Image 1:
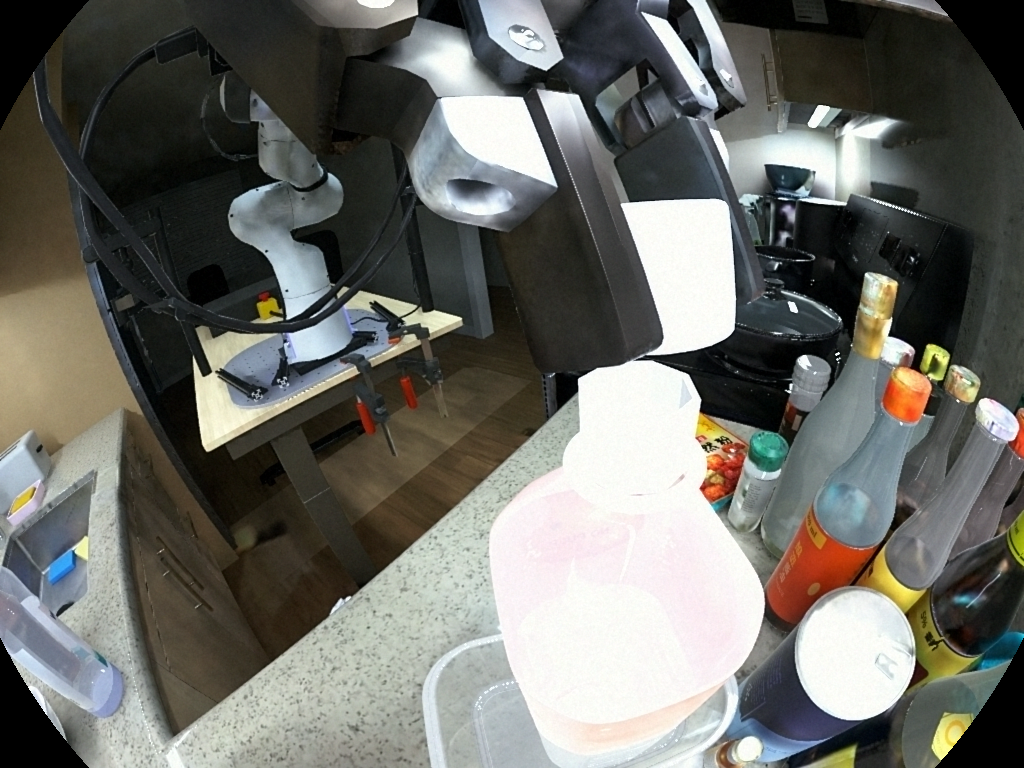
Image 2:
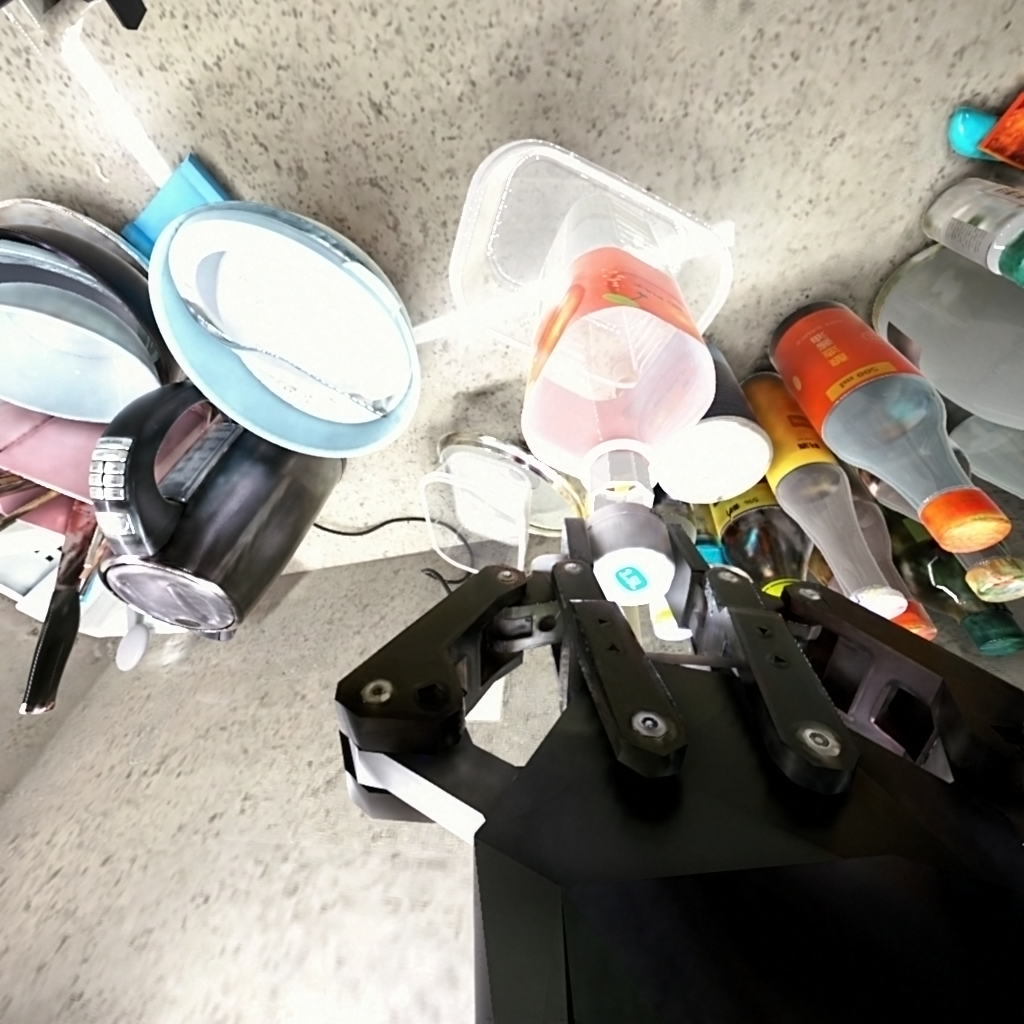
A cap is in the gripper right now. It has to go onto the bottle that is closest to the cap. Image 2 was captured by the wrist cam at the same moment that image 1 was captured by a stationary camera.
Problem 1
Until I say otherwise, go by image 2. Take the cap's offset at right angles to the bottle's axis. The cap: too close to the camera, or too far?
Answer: Too far
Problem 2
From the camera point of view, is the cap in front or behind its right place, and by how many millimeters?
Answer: Behind, 2 mm
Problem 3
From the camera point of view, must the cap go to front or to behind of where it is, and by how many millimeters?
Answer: To front, 2 mm
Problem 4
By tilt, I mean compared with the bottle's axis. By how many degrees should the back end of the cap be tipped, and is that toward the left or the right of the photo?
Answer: 3°, toward the left.
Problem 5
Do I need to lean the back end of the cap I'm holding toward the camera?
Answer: No.
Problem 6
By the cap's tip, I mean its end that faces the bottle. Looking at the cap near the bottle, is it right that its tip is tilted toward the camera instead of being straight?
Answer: No
